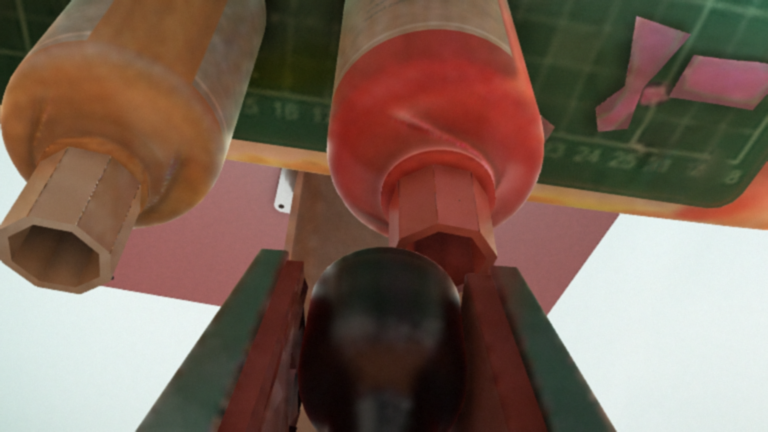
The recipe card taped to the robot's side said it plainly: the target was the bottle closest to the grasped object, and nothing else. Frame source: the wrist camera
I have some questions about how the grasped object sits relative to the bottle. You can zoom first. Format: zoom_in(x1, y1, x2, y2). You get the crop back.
zoom_in(210, 62, 580, 432)
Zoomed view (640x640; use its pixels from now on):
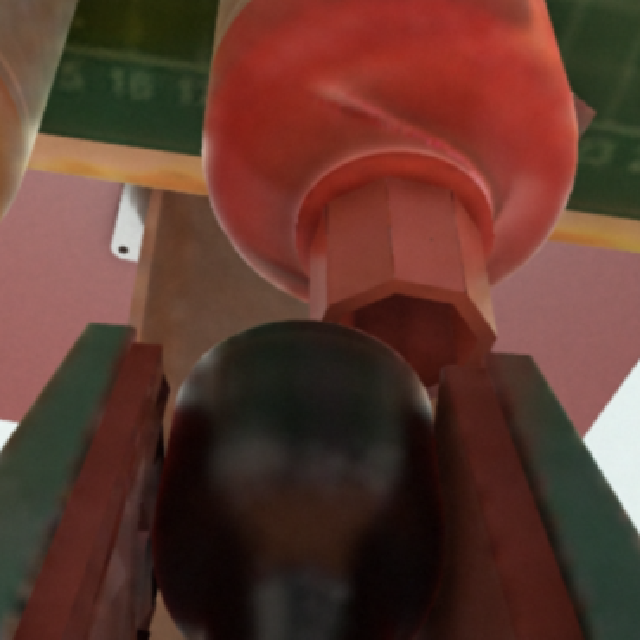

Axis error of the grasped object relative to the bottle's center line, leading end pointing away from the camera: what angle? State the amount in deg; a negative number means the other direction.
12

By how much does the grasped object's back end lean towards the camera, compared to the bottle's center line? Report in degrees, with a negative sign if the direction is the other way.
12

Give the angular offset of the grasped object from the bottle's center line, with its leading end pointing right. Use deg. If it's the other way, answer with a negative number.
0
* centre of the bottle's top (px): (402, 346)
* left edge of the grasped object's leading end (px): (174, 427)
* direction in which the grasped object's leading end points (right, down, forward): [0.02, -0.51, 0.86]

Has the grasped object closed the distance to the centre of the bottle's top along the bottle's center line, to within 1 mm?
no
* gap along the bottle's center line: 7.8 mm
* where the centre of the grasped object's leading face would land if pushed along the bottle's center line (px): (303, 346)
